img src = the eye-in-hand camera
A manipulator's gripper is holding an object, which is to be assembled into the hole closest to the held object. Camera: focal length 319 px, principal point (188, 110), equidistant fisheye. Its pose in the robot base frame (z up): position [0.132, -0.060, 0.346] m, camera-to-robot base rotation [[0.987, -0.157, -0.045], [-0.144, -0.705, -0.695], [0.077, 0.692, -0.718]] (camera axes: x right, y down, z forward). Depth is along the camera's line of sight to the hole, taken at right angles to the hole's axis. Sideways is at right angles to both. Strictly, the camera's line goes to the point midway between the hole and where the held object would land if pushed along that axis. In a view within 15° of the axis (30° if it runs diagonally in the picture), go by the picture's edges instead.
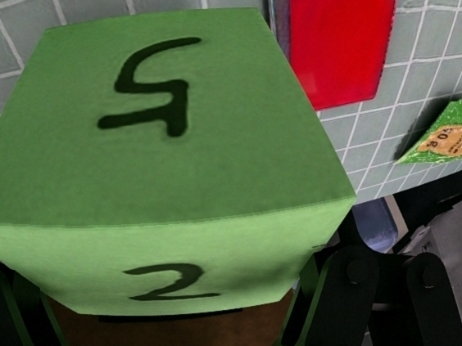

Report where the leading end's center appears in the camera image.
(173, 226)
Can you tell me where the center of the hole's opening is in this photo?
(164, 255)
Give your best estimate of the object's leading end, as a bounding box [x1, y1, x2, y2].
[77, 149, 280, 314]
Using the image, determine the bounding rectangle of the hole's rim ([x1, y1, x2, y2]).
[98, 188, 242, 322]
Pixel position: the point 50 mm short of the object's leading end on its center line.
(156, 142)
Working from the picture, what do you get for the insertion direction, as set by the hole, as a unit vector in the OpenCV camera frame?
[0.14, 0.70, 0.69]
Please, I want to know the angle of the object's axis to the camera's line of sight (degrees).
27°
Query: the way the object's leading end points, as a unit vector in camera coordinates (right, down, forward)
[0.05, 0.73, 0.68]
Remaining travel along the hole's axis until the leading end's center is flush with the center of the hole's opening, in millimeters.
47.7 mm
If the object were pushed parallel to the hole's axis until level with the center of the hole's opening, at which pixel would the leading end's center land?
(190, 262)
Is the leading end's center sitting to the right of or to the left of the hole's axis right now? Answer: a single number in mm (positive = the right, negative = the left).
9.8
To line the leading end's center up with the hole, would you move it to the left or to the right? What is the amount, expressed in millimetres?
Left, 9.8 mm
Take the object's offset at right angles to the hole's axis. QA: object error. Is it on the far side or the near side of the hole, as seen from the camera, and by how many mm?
Near side, 10.9 mm
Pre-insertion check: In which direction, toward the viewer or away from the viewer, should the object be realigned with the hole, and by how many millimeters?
Away from the viewer, 10.9 mm
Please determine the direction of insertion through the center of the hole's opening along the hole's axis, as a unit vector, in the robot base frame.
[0.00, -1.00, 0.00]
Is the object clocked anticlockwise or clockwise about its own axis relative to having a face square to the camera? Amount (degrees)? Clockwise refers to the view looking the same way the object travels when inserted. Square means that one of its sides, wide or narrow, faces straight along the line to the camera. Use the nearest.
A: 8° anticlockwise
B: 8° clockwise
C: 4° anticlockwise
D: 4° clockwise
B
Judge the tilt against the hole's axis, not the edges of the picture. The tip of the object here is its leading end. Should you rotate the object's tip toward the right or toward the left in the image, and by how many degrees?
Toward the right, 5°
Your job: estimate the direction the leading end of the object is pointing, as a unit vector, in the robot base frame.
[-0.09, -1.00, 0.03]
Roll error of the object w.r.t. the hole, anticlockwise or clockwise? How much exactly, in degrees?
Clockwise, 1°
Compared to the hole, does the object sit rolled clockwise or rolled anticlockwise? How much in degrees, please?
Clockwise, 1°
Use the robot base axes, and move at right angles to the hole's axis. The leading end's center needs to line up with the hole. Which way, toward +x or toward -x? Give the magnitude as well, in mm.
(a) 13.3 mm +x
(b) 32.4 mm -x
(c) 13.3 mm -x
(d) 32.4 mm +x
c
